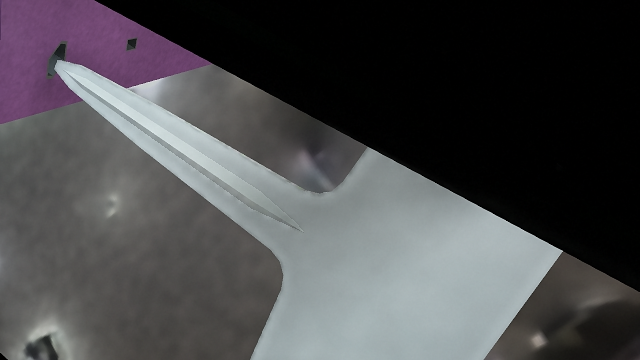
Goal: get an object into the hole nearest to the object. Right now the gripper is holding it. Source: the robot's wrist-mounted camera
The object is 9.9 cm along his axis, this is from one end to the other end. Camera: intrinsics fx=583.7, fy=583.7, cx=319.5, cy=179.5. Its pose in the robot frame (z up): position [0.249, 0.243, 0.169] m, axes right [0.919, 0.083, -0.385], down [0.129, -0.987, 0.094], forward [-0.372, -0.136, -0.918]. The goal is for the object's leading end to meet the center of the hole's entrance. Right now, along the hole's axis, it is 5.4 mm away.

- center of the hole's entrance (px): (56, 59)
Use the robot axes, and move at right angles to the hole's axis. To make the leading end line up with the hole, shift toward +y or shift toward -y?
-y
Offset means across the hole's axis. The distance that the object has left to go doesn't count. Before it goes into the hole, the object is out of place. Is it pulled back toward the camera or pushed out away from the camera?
Pulled back
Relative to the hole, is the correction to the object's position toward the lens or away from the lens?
Away from the lens
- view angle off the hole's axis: 48 degrees
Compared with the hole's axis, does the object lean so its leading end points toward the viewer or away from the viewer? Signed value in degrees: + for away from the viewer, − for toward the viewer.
-4
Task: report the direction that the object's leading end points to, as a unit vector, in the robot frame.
[-0.90, 0.43, 0.07]
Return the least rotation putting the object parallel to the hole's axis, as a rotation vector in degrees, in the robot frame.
[-2, -4, 1]
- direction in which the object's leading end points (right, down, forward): [-0.82, -0.53, 0.21]
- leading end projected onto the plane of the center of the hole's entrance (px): (39, 52)
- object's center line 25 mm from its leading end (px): (151, 127)
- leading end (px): (57, 64)
